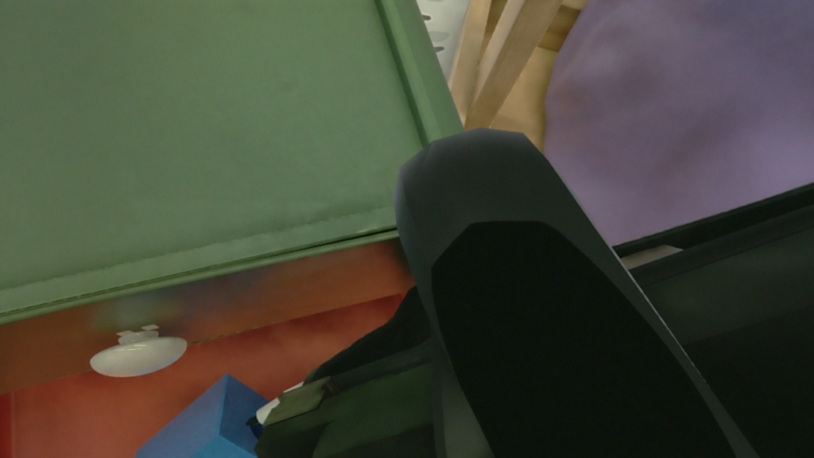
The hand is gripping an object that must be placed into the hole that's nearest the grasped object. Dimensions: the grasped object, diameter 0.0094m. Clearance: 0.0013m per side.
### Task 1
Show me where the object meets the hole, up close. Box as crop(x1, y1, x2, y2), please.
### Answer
crop(190, 338, 310, 458)
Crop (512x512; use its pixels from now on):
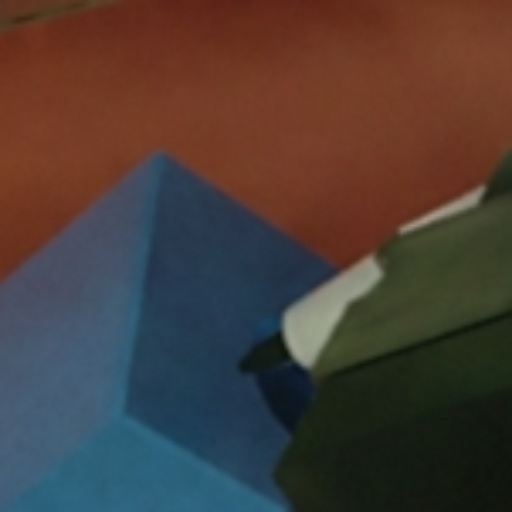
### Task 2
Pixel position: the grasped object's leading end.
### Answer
(241, 367)
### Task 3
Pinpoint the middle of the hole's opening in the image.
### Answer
(312, 386)
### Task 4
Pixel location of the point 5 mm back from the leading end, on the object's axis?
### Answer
(302, 337)
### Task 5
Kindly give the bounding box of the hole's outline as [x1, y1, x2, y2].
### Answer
[251, 317, 370, 458]
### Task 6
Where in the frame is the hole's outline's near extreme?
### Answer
(275, 418)
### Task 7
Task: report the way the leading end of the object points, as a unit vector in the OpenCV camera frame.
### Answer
[-0.88, 0.46, 0.07]
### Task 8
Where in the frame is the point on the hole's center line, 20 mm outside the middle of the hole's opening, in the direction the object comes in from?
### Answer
(506, 223)
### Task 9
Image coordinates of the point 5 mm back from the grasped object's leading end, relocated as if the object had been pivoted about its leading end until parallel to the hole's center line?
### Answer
(292, 325)
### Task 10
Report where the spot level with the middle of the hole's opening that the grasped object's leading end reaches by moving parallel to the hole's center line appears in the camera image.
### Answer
(219, 387)
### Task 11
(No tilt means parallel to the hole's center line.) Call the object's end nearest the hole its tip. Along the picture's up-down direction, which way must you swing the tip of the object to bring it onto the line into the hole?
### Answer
Downward
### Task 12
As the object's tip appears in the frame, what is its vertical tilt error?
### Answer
Tip tilted up
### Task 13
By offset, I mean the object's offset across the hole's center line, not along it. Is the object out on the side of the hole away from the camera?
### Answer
No
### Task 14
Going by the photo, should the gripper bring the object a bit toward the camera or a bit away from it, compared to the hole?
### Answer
A bit away from the camera, 9.2 mm.
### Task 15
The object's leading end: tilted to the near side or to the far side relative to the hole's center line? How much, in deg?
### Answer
3° to the near side
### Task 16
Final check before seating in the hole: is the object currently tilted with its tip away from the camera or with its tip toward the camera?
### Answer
It is tilted with its tip 3° toward the camera.
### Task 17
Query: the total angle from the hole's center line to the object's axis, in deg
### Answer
13
